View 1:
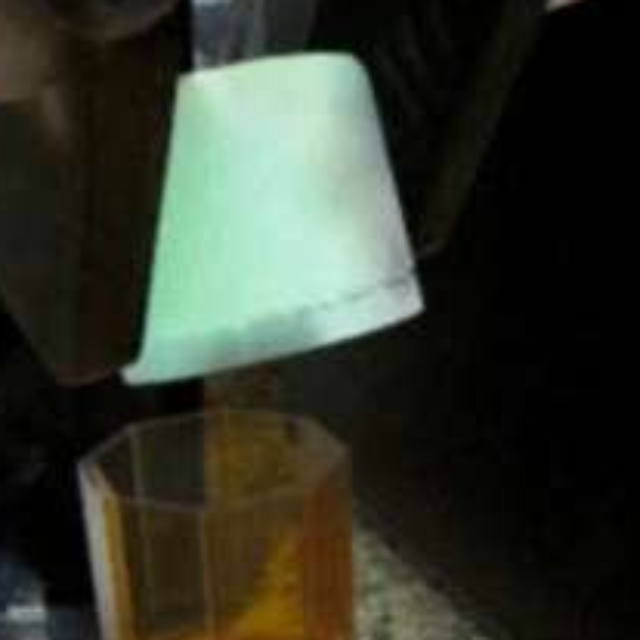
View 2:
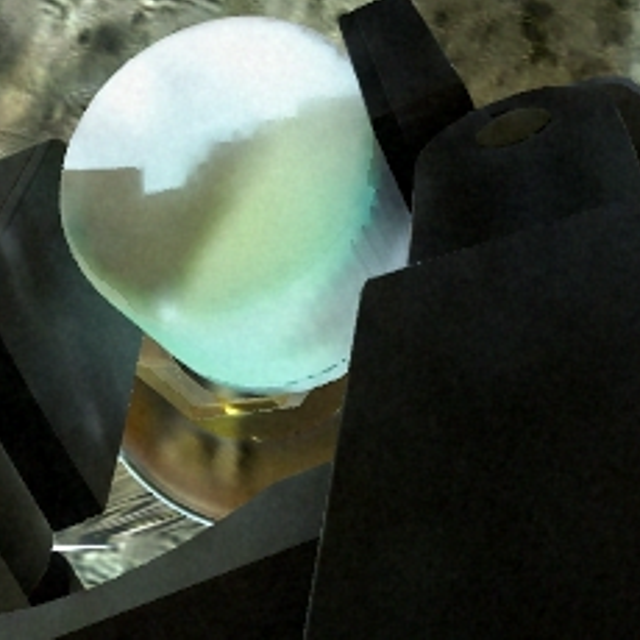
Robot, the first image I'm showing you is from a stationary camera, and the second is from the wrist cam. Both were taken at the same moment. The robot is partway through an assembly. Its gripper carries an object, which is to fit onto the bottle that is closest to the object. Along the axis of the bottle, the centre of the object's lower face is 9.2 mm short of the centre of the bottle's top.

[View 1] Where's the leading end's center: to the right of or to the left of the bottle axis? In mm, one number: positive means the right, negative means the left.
7
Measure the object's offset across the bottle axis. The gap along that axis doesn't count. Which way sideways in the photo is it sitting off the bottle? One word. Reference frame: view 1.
right
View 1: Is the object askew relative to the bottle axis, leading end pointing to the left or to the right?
right
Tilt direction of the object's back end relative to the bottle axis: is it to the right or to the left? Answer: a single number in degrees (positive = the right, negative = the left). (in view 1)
-10
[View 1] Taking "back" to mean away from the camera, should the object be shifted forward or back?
forward
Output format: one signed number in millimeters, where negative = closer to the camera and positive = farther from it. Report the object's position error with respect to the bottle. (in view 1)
6
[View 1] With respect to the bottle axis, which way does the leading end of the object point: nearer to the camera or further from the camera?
nearer
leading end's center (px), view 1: (275, 343)
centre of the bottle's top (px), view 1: (214, 455)
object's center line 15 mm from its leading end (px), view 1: (238, 193)
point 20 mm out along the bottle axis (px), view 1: (197, 253)
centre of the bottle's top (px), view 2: (224, 302)
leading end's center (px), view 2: (284, 249)
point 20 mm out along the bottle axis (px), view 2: (192, 285)
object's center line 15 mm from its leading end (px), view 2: (247, 194)
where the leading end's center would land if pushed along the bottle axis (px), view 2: (292, 259)
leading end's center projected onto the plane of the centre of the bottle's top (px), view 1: (280, 427)
